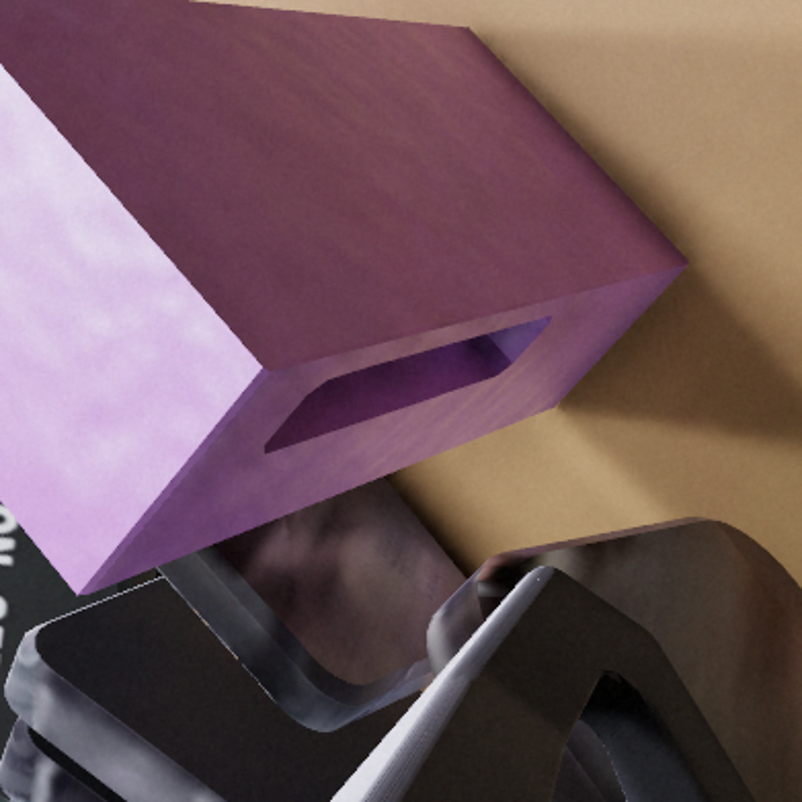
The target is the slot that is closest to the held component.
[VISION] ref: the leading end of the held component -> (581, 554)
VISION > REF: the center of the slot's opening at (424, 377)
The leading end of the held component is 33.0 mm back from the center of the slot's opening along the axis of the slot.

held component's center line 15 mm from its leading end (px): (664, 664)
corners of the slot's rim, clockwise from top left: (319, 379), (558, 313), (502, 374), (253, 458)
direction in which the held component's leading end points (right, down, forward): [-0.58, -0.74, 0.32]
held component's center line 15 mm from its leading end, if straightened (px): (673, 659)
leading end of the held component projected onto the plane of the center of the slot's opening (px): (386, 335)
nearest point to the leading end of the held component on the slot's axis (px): (595, 568)

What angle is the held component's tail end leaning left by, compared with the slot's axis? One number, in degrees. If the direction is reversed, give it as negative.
4

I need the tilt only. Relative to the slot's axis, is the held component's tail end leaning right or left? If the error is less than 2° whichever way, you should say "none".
left

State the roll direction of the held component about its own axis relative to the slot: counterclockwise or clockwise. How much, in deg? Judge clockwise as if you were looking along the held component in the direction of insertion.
1° clockwise

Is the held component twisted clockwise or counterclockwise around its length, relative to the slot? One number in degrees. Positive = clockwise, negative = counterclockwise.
1

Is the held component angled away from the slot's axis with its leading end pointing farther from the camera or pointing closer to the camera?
farther

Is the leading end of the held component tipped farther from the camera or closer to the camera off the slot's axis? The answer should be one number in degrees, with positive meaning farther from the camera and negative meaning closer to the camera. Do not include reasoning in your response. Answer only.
9

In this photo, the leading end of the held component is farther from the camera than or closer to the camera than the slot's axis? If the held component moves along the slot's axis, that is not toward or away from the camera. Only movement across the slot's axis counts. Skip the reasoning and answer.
closer

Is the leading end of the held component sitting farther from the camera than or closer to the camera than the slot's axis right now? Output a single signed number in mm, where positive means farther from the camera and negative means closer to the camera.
-26.4
